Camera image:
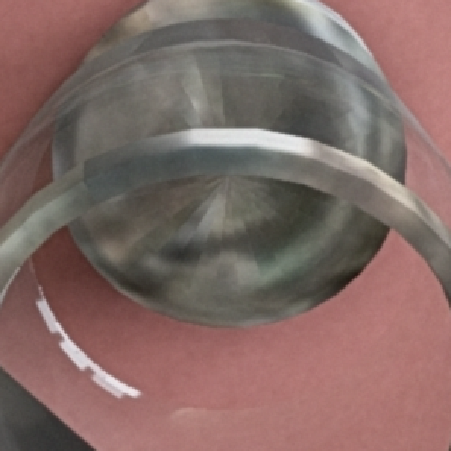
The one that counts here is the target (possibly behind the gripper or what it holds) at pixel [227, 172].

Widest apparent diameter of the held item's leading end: 411 px
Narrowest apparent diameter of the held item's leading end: 386 px
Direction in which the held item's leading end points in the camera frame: [-0.03, -0.28, 0.96]

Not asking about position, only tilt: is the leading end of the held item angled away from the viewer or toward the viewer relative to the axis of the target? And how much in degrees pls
0°

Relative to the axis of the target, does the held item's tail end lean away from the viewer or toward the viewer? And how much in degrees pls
0°
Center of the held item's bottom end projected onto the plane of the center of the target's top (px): (228,197)
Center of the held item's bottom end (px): (225,234)

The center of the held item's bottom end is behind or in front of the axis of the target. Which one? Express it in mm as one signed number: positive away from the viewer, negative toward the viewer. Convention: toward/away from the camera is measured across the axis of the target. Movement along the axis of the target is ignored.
5
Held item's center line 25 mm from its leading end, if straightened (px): (221,291)

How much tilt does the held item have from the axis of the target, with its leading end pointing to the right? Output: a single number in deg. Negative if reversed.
-1
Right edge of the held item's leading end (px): (428,249)
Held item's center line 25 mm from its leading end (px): (225,290)

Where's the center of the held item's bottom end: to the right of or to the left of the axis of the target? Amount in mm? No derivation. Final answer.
1 mm right
